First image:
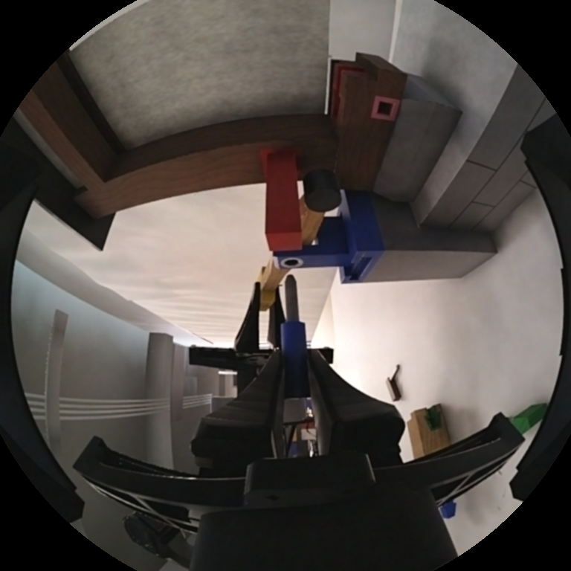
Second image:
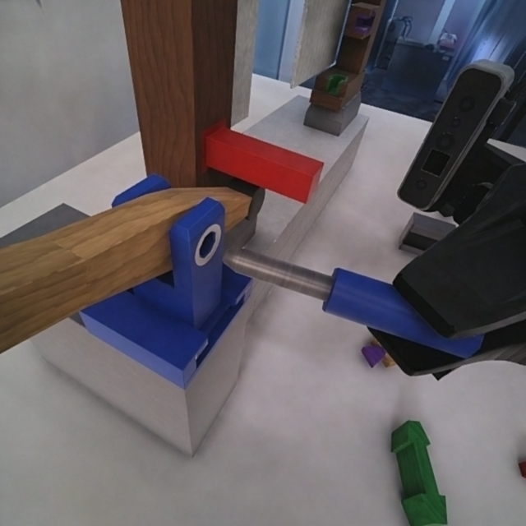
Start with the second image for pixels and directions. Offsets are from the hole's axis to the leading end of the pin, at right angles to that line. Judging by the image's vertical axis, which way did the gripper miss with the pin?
Down
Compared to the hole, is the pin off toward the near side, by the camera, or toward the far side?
Toward the near side, 3.0 mm.
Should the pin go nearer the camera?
No
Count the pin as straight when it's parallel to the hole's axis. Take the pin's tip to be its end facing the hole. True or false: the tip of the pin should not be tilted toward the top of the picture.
False
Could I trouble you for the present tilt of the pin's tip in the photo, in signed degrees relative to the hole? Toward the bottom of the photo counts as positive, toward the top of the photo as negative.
+8°
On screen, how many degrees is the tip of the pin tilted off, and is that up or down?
8°, down
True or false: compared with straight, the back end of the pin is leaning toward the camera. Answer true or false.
false
